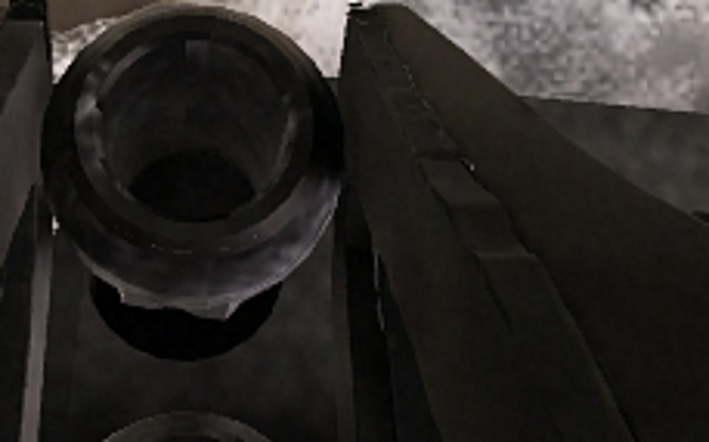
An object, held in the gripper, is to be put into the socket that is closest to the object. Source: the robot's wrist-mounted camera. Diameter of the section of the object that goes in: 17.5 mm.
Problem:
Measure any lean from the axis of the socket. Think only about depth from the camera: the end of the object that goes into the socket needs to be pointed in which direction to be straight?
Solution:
Toward the camera

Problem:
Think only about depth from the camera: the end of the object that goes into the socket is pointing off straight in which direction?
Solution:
Away from the camera
